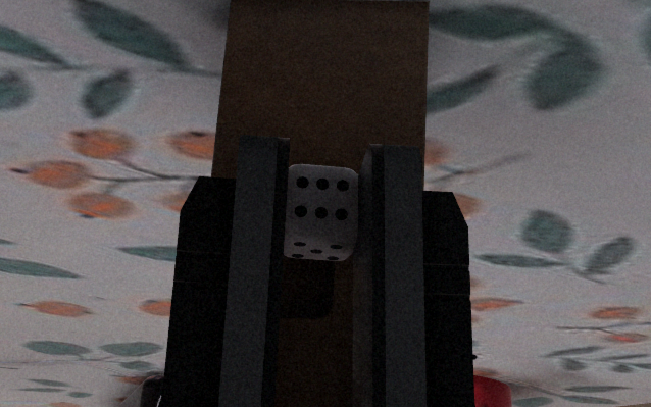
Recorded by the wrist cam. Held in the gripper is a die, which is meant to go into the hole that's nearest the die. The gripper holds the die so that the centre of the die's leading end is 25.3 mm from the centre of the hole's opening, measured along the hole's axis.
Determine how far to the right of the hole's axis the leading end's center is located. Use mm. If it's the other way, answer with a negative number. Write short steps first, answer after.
Leading end at (315, 227), hole at (294, 280)
Gap along the axis ≈ 25.3 mm
Pushed straight in, it lands at (328, 277)
Its miss has a component of 32.7 px to the right
Scale that way ≈ 5.52 px/mm
Offset = 32.7 / 5.52 = 5.9 mm
Answer: +5.9

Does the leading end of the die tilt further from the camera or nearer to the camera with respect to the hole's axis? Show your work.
Leading end at (315, 227)
10 mm back along its center line: (320, 203)
If it were straight, that would be at (309, 203)
The difference has a component of 3.5 px nearer to the camera
At about 6.26 px/mm, that's 3.5 / 6.26 = 0.6 mm
Its tail end leans asin(0.6 / 10) = 3° that way, so its leading end points further from the camera
Answer: further

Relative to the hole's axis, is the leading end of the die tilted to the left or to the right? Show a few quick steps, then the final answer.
Leading end at (315, 227)
10 mm back along its center line: (320, 203)
If it were straight, that would be at (309, 203)
The difference has a component of 10.7 px to the right
At about 6.8 px/mm, that's 10.7 / 6.8 = 1.6 mm
Its tail end leans asin(1.6 / 10) = 9° that way, so its leading end points to the left
Answer: left
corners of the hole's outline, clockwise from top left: (259, 242), (336, 244), (331, 319), (252, 316)
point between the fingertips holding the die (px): (322, 212)
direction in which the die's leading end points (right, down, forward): [-0.13, 0.33, 0.93]
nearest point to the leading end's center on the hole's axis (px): (276, 230)
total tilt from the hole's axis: 10 deg
